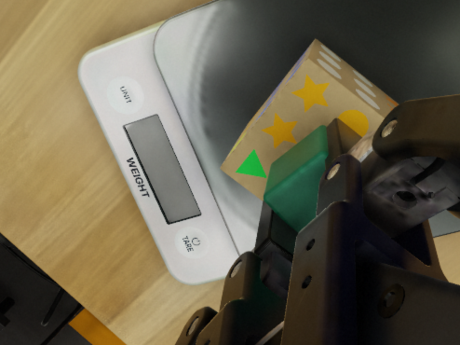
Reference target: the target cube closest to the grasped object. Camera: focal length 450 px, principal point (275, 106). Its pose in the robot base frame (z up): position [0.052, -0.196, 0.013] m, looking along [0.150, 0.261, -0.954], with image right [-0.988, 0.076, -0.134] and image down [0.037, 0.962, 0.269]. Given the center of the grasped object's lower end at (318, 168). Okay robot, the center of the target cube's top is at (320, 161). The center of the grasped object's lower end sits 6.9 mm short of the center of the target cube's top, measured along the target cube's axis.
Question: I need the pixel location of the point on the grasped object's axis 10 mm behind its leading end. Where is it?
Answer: (318, 181)
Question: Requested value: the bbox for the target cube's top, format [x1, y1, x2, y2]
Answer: [218, 57, 429, 254]
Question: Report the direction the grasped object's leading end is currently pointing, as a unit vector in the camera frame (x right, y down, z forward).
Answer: [0.09, -0.31, 0.95]
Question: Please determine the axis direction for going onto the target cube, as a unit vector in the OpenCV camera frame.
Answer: [0.13, -0.27, 0.95]
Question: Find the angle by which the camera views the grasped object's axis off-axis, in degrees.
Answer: 26
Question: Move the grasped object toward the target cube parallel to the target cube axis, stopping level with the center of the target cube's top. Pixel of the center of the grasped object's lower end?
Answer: (319, 161)
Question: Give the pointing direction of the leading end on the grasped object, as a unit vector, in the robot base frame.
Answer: [0.04, -0.04, -1.00]
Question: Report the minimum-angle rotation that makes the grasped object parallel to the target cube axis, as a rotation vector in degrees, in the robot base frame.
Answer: [2, 2, 0]
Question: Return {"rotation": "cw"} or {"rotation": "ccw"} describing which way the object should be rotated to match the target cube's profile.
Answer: {"rotation": "ccw"}
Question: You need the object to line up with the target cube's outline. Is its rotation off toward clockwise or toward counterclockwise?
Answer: It's off toward clockwise.
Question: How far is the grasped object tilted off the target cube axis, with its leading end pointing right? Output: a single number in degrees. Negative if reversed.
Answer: -3
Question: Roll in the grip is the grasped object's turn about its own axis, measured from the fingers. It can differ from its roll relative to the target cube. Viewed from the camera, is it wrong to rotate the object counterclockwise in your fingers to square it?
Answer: No
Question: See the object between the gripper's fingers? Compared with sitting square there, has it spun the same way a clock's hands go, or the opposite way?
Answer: It has spun the same way as a clock's hands, by 9°.
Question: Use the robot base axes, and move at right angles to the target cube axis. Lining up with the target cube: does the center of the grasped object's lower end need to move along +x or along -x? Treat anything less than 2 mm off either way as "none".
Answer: none
